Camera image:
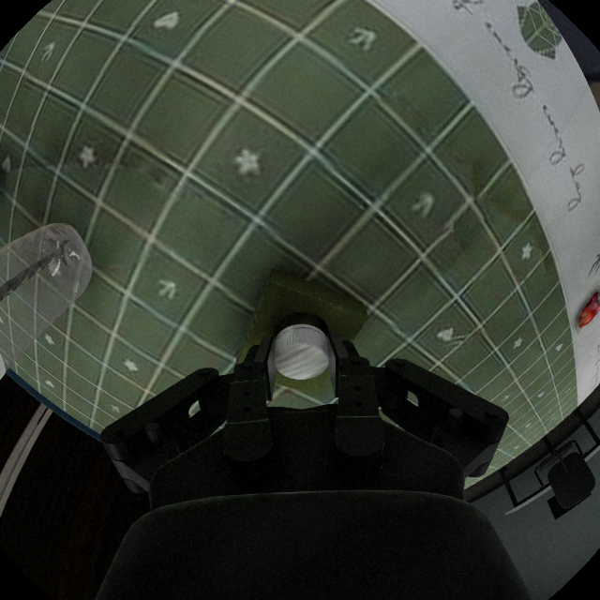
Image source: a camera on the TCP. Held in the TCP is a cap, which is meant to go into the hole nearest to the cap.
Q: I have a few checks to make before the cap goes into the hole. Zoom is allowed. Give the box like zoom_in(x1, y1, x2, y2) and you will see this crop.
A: zoom_in(230, 280, 350, 400)
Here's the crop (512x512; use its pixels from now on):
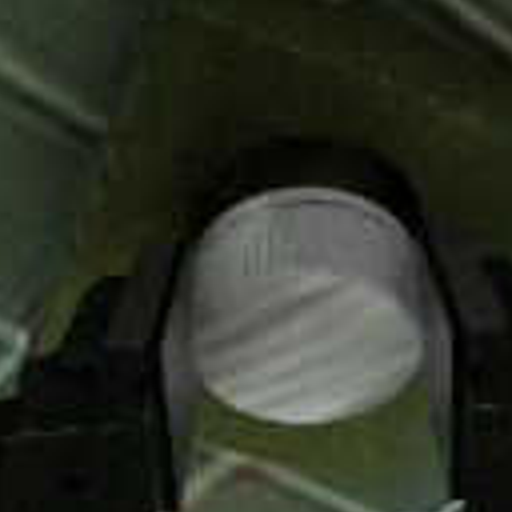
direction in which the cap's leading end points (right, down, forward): [-0.03, -0.58, 0.81]
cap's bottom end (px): (305,270)
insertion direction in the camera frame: [-0.03, -0.51, 0.86]
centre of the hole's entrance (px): (304,235)
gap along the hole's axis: 8.2 mm
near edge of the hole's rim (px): (298,135)
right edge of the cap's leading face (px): (415,264)
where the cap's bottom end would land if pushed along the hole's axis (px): (303,234)
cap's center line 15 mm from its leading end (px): (308,350)
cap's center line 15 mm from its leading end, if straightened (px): (309,343)
